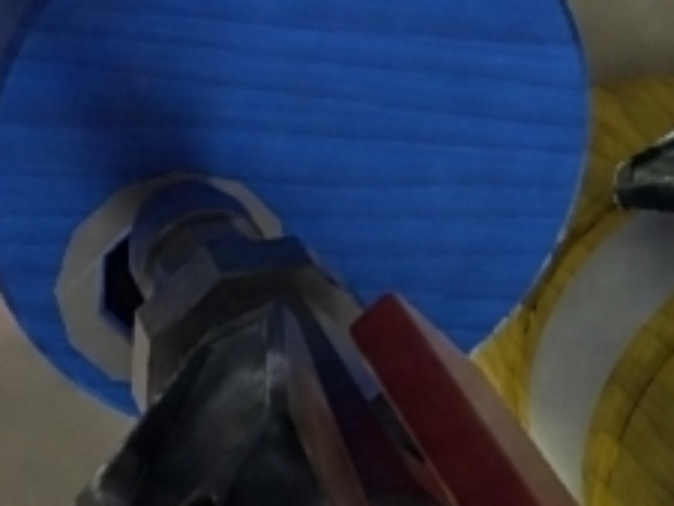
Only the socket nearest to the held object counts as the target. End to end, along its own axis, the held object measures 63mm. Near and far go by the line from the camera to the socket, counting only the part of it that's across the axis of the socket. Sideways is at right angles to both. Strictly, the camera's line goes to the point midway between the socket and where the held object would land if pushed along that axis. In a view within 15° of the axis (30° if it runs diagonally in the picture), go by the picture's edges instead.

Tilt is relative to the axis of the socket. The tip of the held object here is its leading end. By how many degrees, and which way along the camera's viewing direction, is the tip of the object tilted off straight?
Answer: 6° toward the camera

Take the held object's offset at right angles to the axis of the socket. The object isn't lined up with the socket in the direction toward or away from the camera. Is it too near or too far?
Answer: Too near

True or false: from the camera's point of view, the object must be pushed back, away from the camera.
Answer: True

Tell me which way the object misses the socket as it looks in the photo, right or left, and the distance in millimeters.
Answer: Right, 3 millimeters
